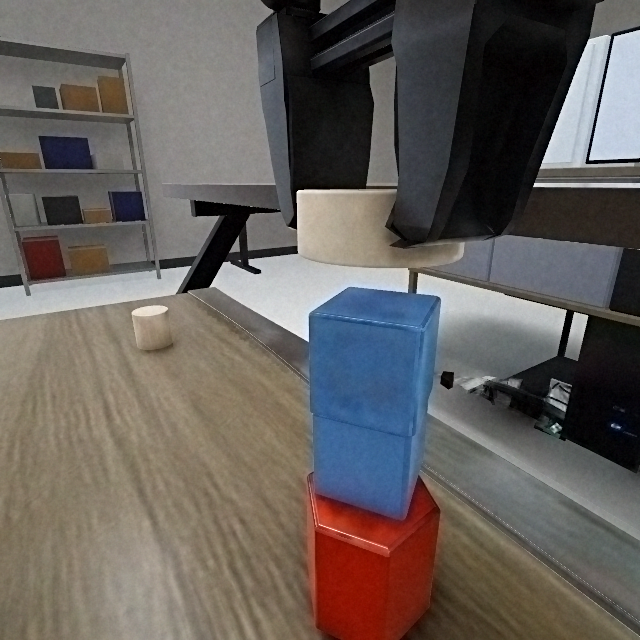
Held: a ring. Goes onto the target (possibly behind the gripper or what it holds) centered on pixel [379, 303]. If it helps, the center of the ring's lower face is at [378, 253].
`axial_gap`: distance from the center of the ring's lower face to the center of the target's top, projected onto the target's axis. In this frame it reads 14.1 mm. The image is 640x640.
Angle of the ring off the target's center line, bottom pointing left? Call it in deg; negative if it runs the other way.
0

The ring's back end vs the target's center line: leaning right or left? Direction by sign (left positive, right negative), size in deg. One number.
0

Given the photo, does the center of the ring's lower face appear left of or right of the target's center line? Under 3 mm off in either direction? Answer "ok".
ok

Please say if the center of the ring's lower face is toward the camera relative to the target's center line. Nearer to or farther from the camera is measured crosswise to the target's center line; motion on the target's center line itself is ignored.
yes

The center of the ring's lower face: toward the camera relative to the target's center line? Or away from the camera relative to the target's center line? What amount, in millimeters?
3.1 mm toward

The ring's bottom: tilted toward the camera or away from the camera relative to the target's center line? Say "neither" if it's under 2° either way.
neither
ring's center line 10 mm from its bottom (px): [379, 212]
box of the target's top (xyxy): [306, 285, 443, 328]
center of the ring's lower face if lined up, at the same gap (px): [381, 251]
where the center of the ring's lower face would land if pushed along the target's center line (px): [375, 306]
